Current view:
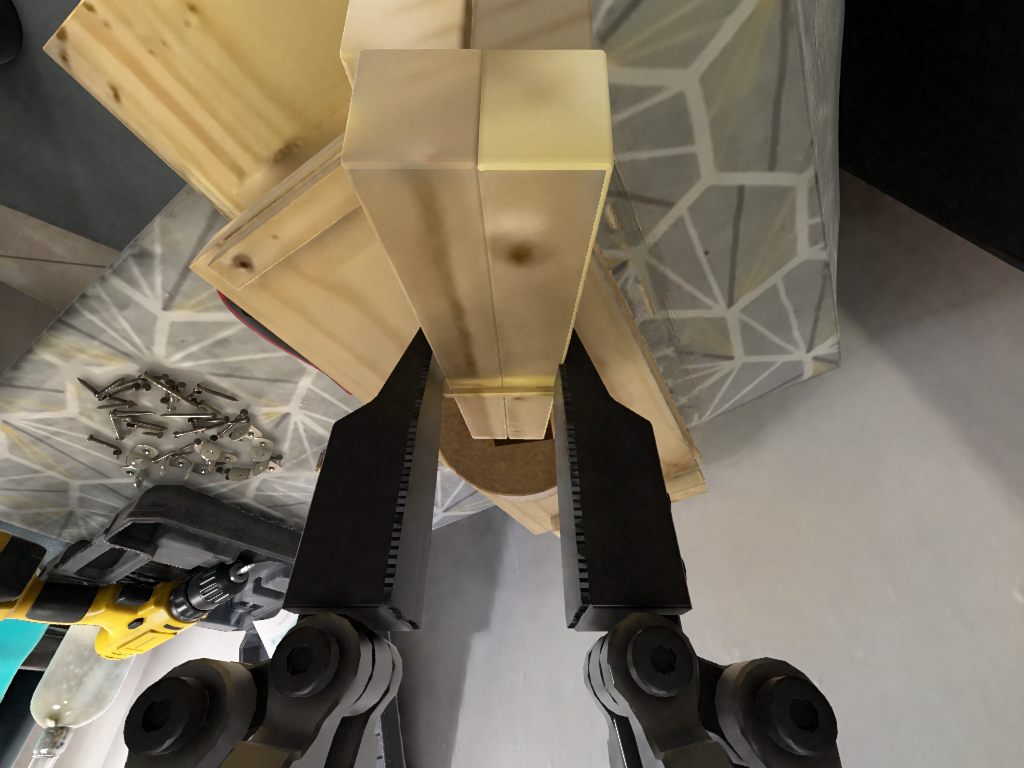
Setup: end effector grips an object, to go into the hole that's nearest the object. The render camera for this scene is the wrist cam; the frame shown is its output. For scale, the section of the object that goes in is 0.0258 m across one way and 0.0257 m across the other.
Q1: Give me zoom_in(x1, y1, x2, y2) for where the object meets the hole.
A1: zoom_in(350, 250, 600, 500)
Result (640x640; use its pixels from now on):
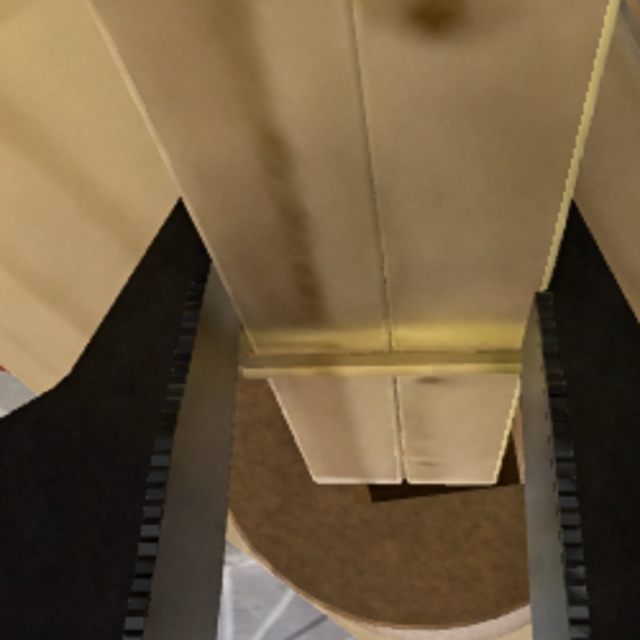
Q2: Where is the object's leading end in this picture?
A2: (397, 387)
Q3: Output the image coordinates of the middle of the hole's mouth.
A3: (422, 401)
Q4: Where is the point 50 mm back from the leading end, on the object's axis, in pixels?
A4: (382, 230)
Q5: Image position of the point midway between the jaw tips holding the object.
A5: (379, 156)
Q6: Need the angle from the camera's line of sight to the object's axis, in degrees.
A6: 16°
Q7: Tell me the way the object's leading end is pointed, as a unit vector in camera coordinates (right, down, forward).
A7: [0.01, 0.32, 0.95]
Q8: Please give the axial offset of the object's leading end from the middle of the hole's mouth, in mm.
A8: 15.6 mm
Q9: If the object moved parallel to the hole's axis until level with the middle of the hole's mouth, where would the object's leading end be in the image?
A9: (407, 416)
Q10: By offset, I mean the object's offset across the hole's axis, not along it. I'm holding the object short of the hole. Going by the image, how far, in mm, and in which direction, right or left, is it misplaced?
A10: 2.7 mm, left
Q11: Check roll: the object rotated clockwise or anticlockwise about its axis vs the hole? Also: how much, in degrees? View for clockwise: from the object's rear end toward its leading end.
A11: clockwise, 7°
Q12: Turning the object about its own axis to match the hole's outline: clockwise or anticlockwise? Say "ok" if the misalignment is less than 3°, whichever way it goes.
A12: anticlockwise
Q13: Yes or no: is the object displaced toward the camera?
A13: Yes
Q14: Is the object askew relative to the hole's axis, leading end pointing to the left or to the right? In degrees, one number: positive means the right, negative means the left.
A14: -4
